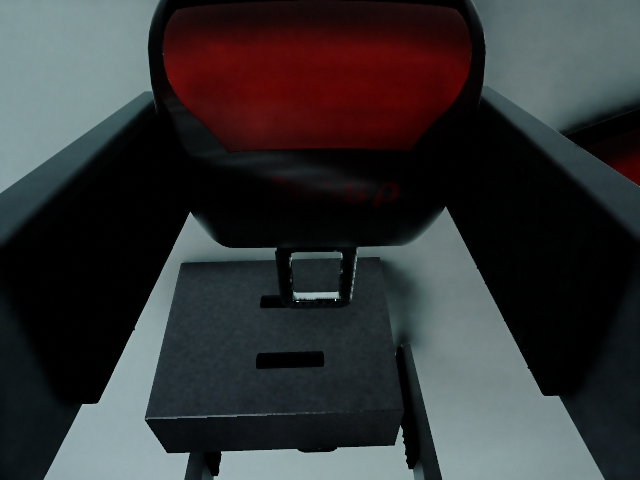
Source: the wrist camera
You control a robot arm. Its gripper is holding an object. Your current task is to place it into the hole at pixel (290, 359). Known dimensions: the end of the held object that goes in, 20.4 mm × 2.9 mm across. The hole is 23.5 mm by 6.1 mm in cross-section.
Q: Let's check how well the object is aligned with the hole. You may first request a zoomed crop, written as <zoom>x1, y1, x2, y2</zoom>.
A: <zoom>130, 20, 500, 390</zoom>
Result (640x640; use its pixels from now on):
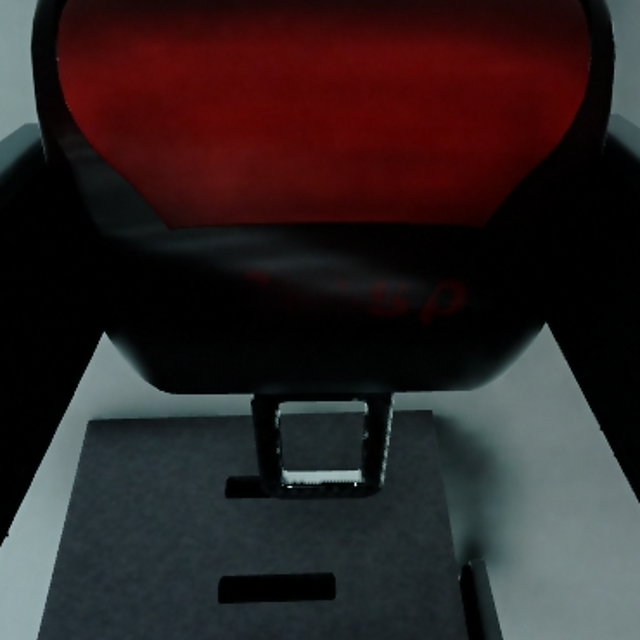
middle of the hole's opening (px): [277, 587]
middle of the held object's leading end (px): [322, 493]
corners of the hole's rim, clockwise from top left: [219, 576], [335, 572], [336, 599], [217, 603]
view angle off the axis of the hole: 30°
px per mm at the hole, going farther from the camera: 4.5
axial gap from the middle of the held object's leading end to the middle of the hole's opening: 33 mm

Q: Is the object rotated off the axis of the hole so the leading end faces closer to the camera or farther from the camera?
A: farther

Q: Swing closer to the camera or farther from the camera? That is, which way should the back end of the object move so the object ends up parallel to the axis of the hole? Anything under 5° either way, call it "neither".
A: farther

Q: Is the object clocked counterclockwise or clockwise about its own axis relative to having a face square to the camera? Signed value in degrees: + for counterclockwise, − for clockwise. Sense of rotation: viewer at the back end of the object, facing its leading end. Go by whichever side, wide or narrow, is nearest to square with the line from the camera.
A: 1

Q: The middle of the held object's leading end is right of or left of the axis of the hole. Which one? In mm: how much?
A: right, 9 mm

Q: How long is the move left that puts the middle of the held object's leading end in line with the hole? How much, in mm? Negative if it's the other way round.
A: 9

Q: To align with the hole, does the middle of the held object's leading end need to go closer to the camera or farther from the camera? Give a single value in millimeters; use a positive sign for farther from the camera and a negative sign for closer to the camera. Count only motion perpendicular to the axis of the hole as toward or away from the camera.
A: 1

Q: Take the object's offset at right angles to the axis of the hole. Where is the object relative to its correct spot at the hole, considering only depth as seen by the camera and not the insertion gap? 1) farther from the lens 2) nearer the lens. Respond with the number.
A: 2

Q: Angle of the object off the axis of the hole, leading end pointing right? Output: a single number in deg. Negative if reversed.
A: -1
